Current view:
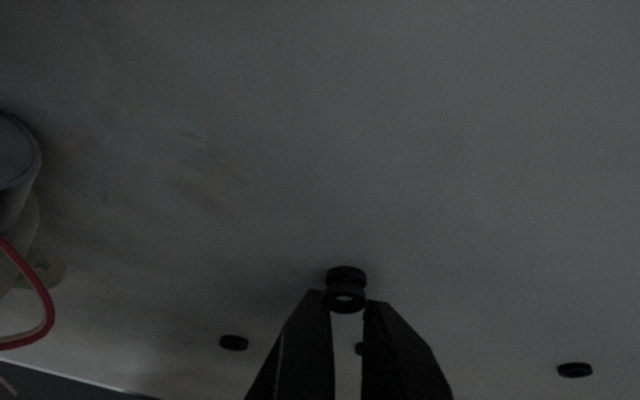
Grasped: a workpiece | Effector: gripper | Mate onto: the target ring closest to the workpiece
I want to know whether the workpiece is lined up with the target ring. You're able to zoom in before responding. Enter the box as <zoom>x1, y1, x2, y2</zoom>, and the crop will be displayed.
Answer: <zoom>300, 230, 400, 330</zoom>
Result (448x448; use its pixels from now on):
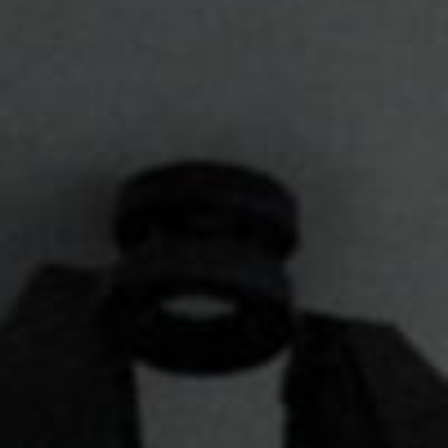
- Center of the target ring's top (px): [204, 241]
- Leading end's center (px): [198, 288]
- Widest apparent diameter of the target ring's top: 189 px
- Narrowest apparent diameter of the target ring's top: 87 px
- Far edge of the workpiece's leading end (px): [196, 340]
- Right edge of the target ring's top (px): [300, 247]
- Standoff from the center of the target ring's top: 3 mm
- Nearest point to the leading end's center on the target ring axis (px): [201, 303]
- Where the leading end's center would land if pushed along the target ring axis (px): [201, 226]
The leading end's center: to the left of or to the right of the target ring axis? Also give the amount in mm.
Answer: 0 mm
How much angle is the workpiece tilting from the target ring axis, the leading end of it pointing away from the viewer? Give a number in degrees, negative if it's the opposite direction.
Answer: 7
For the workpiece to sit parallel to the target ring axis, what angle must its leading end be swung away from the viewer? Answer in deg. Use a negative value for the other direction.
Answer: -7
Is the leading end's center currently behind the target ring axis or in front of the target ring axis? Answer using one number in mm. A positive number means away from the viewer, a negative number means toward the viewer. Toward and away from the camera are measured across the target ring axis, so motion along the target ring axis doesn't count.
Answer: -2
